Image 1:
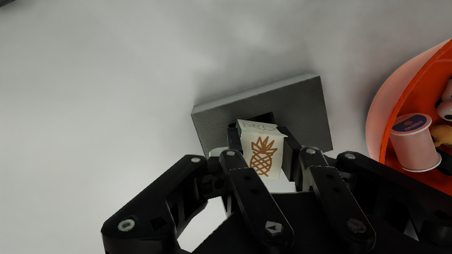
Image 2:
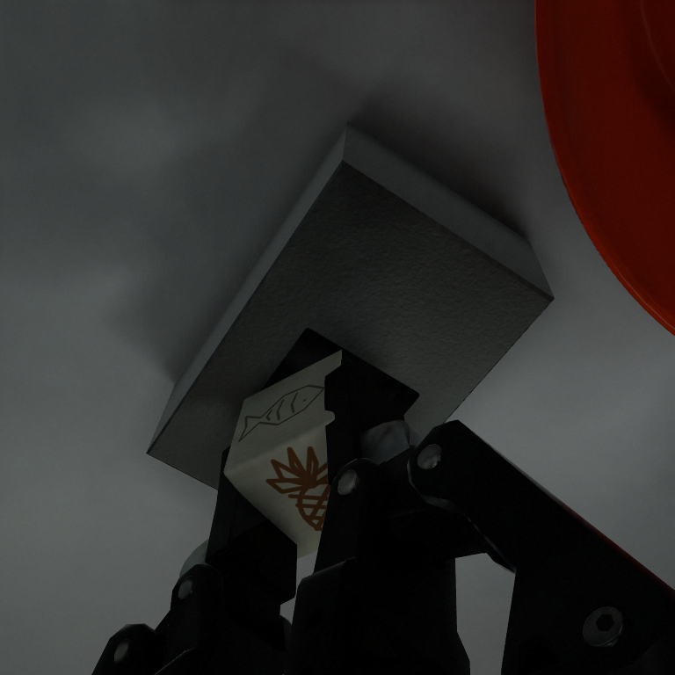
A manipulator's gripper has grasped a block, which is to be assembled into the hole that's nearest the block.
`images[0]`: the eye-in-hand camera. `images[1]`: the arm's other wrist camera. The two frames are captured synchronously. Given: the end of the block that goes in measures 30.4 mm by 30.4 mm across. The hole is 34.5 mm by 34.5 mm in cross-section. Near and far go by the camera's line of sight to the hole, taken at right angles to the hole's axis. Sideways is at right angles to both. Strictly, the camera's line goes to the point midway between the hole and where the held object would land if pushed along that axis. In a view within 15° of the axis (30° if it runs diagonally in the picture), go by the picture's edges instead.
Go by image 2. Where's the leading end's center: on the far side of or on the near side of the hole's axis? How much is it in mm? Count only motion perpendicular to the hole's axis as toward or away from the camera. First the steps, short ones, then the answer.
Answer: Image 2: leading end at (323, 417), hole at (328, 408)
Image 1: leading end at (253, 140), hole at (255, 139)
Let g be the gap along the axis, d the offset away from image 2's camera, and s the offset to the right in image 2
s ≈ -0.9 mm
In image 2 it looks 2.5 mm out along the axis: 0.56 g + 0.83 d = 2.5
In image 1 it looks -2.4 mm across the axis (right is positive): -0.96 d + 0.27 s = -2.4
Solving: g = 1.1 mm, d = 2.2 mm
=> 2.2 mm to the far side

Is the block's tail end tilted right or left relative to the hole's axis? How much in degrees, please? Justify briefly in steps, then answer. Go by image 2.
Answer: Leading end at (323, 417)
30 mm back along its center line: (314, 491)
If it were straight, that would be at (315, 493)
The difference has a component of 1.6 px left
At about 4.42 px/mm, that's 1.6 / 4.42 = 0.4 mm
Its tail end leans asin(0.4 / 30) = 1° that way, so its leading end points right
=> 1° left

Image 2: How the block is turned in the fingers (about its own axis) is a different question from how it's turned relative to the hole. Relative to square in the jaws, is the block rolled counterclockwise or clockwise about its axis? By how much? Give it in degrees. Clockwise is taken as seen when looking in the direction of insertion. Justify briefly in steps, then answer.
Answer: Across its leading end, its midline runs from (275, 441) to (374, 392)
Square in the fingers, that would run from (280, 446) to (369, 386)
So it's rolled about 8° clockwise
=> 8° clockwise

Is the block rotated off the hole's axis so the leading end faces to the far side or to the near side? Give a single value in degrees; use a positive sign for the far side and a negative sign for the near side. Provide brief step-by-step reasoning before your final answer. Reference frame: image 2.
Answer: Leading end at (323, 417)
30 mm back along its center line: (314, 491)
If it were straight, that would be at (315, 493)
The difference has a component of 1.2 px to the near side
At about 3.45 px/mm, that's 1.2 / 3.45 = 0.3 mm
Its tail end leans asin(0.3 / 30) = 1° that way, so its leading end points to the far side
=> 1

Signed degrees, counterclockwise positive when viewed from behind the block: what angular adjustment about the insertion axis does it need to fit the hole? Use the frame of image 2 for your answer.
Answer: +25

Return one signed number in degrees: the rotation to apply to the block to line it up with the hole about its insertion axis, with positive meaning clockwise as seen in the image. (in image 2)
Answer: -25

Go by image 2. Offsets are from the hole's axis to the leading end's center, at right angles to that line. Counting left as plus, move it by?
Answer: -0.9 mm

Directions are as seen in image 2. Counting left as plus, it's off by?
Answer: 0.9 mm
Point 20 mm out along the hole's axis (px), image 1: (260, 148)
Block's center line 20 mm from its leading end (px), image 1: (257, 150)
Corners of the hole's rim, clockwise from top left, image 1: (227, 124), (272, 111), (282, 152), (239, 165)
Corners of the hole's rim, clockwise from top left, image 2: (306, 326), (421, 394), (347, 481), (237, 422)
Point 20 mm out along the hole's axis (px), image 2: (323, 455)
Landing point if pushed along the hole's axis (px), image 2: (323, 415)
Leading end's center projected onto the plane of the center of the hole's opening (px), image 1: (252, 140)
